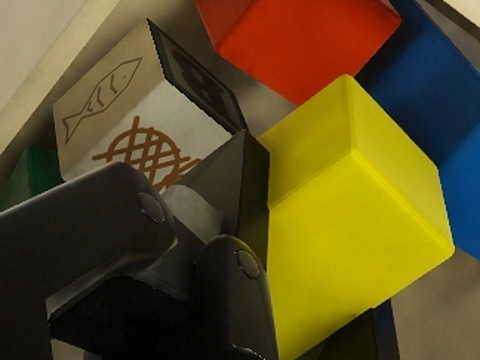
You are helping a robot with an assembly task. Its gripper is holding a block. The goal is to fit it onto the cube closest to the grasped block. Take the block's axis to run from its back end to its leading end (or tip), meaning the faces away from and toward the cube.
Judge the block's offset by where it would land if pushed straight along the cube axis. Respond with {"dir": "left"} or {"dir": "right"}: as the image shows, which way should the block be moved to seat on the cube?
{"dir": "left"}

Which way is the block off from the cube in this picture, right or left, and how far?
Right, 18.1 mm

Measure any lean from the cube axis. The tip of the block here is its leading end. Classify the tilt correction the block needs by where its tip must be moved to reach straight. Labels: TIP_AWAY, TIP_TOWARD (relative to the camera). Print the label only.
TIP_TOWARD

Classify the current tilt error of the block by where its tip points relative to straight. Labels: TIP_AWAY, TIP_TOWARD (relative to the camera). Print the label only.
TIP_AWAY

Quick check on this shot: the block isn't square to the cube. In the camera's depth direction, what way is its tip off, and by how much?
Away from the camera, 5°

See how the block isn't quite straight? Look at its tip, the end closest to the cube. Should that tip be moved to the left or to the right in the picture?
Left
